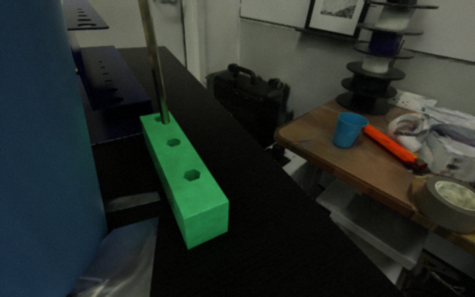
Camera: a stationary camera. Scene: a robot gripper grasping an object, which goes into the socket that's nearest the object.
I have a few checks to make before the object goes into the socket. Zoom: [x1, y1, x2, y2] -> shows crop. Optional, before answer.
[110, 70, 230, 190]
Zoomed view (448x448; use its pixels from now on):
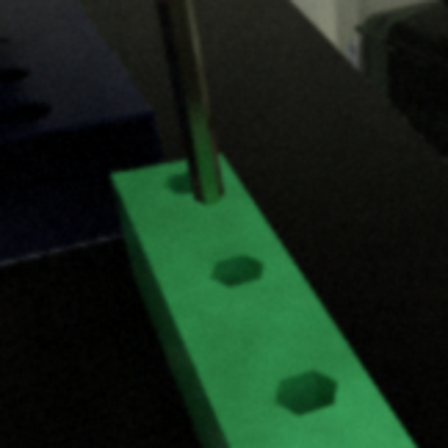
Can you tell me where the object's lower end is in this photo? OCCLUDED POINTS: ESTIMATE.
(209, 200)
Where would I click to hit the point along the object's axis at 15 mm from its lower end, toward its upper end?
(198, 108)
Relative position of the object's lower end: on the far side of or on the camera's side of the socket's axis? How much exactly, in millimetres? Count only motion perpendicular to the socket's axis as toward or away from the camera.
2 mm to the camera's side
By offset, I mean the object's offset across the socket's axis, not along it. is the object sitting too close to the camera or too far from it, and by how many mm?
too close to the camera, 2 mm
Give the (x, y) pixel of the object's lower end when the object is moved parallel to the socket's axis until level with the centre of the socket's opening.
(222, 280)
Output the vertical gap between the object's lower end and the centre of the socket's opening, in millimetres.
15
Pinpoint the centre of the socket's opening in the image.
(237, 270)
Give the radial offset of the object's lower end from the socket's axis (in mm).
3
